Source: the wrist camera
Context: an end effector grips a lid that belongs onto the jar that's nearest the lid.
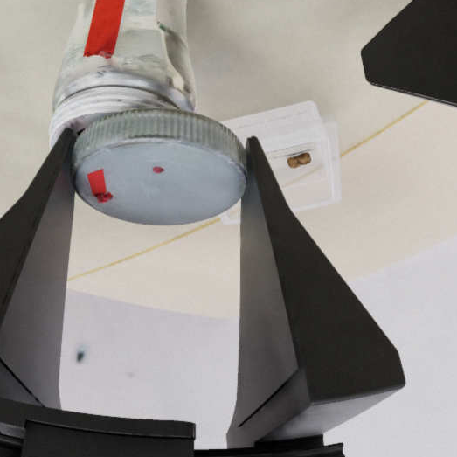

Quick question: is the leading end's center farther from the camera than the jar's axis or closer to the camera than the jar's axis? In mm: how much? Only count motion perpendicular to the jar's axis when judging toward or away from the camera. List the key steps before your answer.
Leading end at (159, 161), jar at (118, 154)
Gap along the axis ≈ 3.4 mm
Pushed straight on, it lands at (159, 152)
Its miss has a component of 5.8 px closer to the camera
Scale that way ≈ 1.71 px/mm
Offset = 5.8 / 1.71 = 3.4 mm
So: Closer, 3.4 mm

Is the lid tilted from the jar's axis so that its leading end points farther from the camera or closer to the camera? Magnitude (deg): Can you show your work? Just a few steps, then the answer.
If it were straight, the lid would be seen about 58° from end-on
It's seen about 57° from end-on
Its back end leans 58 - 57 = 1° closer to the camera, so its leading end points farther from the camera
So: Farther, 1°
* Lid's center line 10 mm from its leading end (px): (158, 189)
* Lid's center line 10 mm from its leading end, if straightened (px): (158, 189)
